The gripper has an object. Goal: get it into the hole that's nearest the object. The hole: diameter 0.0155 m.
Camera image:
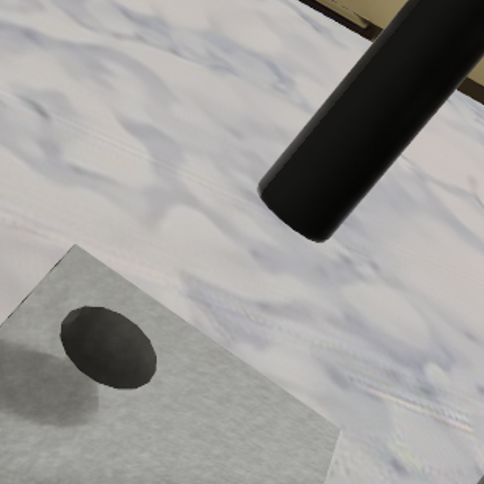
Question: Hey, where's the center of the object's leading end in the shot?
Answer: (290, 214)

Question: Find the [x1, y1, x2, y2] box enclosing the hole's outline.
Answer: [59, 306, 156, 389]

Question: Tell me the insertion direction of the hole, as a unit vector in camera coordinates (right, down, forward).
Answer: [-0.56, 0.71, 0.44]

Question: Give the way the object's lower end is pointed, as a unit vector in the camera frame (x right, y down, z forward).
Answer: [-0.63, 0.75, 0.17]

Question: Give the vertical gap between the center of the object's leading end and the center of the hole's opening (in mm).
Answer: 35.5 mm

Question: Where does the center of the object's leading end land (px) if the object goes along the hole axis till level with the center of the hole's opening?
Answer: (161, 379)

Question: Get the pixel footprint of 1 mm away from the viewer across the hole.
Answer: 4.5

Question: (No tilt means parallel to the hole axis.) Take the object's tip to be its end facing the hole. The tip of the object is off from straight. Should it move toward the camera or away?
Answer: away

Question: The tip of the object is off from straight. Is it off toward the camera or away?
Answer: toward

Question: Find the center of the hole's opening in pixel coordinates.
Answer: (109, 346)

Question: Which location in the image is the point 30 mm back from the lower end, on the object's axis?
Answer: (435, 40)
